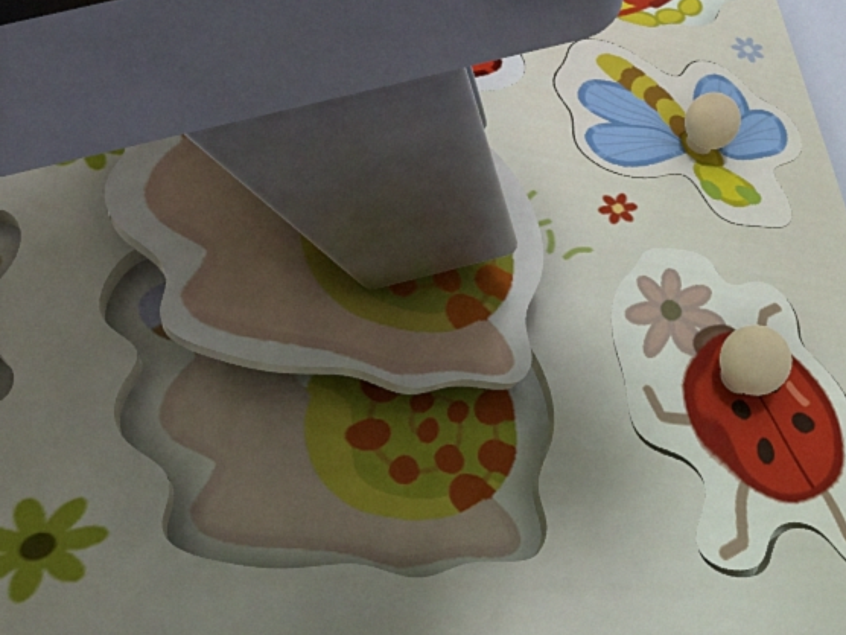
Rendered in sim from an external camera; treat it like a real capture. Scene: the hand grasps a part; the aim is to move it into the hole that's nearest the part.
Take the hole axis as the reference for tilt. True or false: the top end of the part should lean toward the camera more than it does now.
False

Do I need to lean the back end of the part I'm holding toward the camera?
No.

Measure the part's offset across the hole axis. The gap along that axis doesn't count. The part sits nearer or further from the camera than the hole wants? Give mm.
Further, 23.2 mm.

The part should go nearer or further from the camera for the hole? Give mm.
Nearer, 23.2 mm.

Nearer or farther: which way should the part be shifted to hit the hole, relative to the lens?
Nearer

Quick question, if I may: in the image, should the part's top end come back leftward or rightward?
It should come back 6.2° leftward.

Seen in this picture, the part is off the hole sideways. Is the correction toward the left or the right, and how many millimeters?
Toward the right, 1.1 mm

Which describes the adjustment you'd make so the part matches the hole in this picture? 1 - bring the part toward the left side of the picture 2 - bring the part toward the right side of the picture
2
